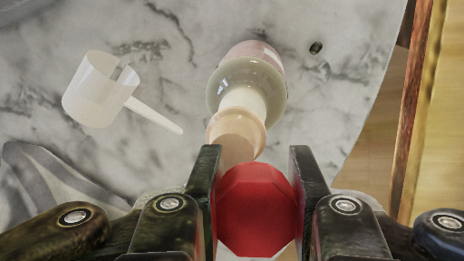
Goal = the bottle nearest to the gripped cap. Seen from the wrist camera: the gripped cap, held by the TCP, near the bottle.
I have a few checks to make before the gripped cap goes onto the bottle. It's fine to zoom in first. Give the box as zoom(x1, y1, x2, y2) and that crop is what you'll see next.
zoom(180, 81, 360, 261)
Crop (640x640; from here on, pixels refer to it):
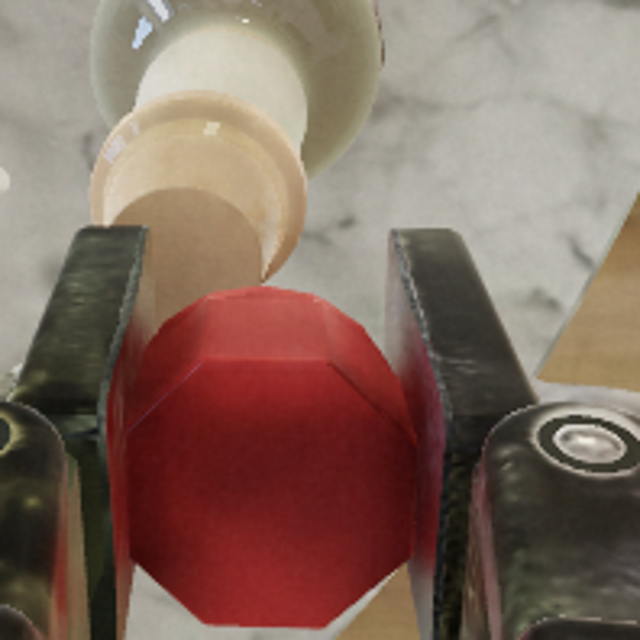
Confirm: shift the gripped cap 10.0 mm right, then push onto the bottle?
No. That move goes the wrong way. Tilt the gripped cap's back end 2.5° left and 4.7° farther from the camera, pivoting on its leading end. Shift the gripped cap 10.0 mm left. Then slide it straight on.
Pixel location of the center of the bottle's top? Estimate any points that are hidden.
(181, 263)
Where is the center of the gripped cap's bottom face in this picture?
(262, 413)
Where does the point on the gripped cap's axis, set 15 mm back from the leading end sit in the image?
(265, 500)
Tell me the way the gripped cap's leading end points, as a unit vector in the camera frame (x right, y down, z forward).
[0.04, -0.27, 0.96]
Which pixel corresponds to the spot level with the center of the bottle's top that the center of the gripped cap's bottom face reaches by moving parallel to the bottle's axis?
(273, 282)
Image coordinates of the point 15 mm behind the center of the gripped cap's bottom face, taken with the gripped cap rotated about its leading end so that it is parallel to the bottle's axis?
(253, 513)
